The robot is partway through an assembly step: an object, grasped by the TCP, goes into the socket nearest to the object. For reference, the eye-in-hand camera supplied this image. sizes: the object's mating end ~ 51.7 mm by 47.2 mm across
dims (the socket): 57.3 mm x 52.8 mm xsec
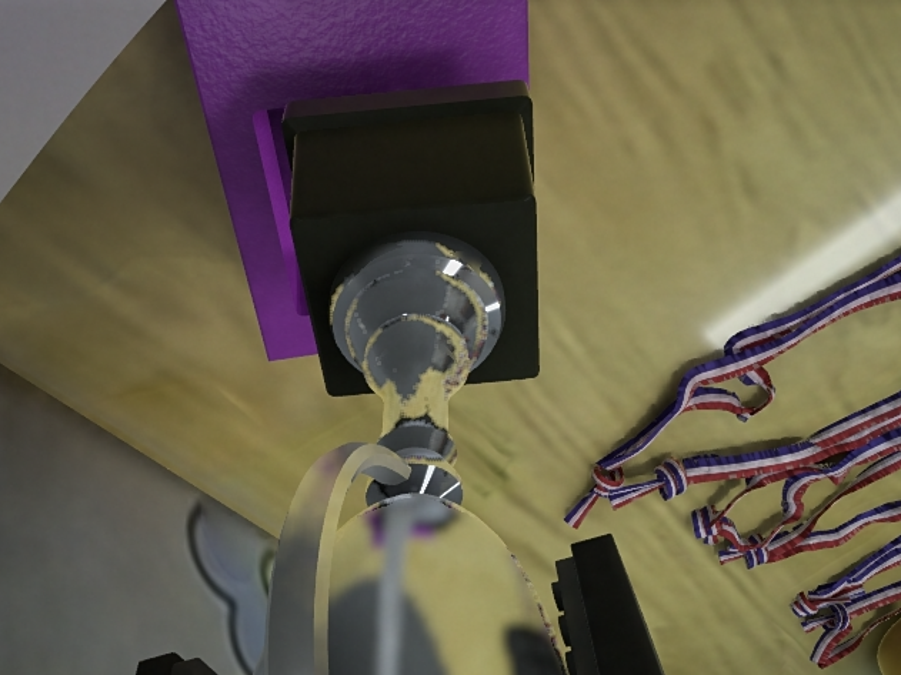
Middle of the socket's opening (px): (384, 208)
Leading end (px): (418, 207)
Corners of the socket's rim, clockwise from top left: (250, 111), (484, 82), (494, 288), (297, 317)
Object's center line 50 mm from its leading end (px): (426, 359)
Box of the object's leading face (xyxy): [283, 78, 532, 314]
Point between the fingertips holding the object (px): (398, 643)
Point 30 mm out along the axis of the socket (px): (395, 275)
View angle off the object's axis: 30 degrees
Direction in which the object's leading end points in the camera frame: [-0.06, -0.63, 0.78]
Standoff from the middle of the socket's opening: 27.5 mm
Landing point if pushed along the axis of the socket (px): (405, 149)
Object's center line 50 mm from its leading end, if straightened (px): (454, 354)

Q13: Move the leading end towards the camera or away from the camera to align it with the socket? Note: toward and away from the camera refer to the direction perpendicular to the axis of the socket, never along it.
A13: Away

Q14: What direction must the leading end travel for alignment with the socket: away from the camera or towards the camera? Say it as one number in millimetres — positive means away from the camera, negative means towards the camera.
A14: 14.2

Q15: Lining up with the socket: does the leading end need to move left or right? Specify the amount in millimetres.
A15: Left, 7.8 mm

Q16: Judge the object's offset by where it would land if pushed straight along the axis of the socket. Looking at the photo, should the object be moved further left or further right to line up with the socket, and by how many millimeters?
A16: Further left, 7.8 mm

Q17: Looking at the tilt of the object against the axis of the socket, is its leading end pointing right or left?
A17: Right

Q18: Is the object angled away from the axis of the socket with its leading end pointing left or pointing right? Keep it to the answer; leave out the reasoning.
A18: Right

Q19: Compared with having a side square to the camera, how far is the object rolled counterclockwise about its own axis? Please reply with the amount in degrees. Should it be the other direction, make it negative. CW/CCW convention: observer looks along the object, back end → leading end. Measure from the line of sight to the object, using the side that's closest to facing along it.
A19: 3

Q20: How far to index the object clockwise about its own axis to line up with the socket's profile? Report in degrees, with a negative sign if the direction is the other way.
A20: 0
